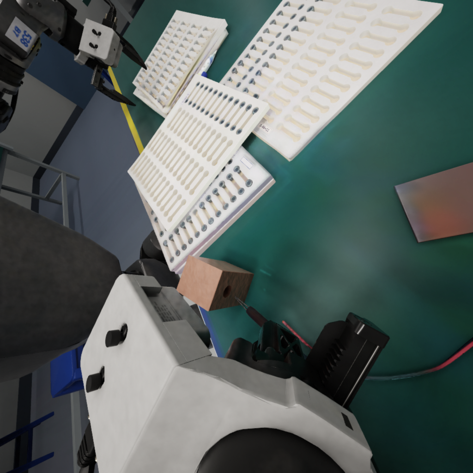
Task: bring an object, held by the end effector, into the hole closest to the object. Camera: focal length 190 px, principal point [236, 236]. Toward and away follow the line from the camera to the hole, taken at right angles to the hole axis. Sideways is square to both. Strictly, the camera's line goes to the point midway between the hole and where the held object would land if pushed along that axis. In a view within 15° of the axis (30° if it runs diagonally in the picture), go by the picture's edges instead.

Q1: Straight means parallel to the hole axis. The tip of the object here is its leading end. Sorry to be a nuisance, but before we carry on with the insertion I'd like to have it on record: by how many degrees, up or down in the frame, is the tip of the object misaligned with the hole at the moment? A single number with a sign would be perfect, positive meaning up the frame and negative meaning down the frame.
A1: +11°
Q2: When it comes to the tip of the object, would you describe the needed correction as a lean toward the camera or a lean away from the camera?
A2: Toward
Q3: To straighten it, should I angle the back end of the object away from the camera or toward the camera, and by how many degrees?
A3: Away from the camera, 11 degrees
